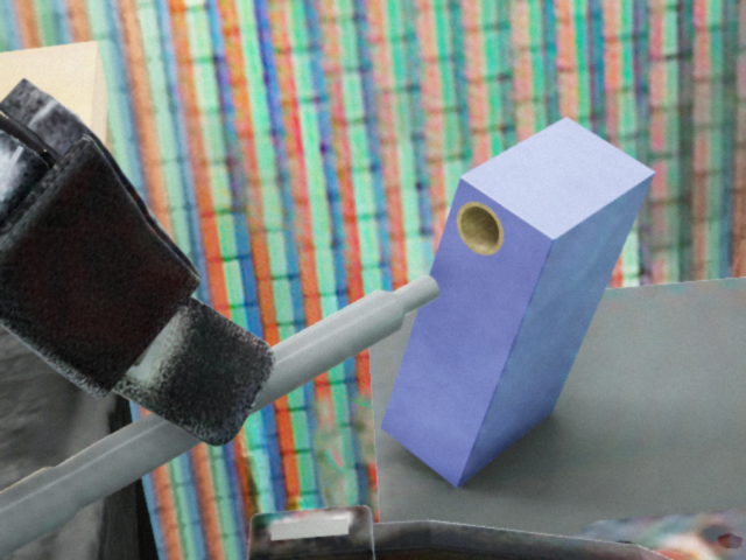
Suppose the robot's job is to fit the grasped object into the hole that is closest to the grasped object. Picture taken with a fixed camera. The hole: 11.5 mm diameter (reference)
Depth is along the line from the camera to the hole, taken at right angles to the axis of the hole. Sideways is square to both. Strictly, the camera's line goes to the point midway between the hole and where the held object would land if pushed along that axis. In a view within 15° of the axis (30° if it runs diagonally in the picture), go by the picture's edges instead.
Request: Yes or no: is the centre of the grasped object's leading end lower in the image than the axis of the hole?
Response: yes
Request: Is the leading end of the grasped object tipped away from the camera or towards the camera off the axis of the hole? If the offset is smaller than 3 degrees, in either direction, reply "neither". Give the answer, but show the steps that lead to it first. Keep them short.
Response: If it were straight, the grasped object would be seen about 46° from end-on
It's seen about 55° from end-on
Its back end leans 55 - 46 = 9° away from the camera, so its leading end points towards the camera
So: towards
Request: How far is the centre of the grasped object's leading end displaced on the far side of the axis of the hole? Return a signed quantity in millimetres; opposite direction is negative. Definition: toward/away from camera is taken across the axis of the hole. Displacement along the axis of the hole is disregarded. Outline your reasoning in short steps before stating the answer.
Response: Leading end at (430, 286), hole at (479, 228)
Gap along the axis ≈ 32.7 mm
Pushed straight in, it lands at (513, 233)
Its miss has a component of 25.8 px towards the camera
Scale that way ≈ 3.08 px/mm
Offset = 25.8 / 3.08 = 8.4 mm
So: -8.4
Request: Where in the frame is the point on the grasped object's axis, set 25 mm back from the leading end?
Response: (345, 333)
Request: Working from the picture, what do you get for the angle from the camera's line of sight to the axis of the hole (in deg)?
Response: 43
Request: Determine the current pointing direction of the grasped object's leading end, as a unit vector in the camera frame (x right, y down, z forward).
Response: [0.74, -0.40, 0.54]
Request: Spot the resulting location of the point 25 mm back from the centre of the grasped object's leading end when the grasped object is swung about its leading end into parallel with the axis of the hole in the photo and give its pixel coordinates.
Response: (357, 332)
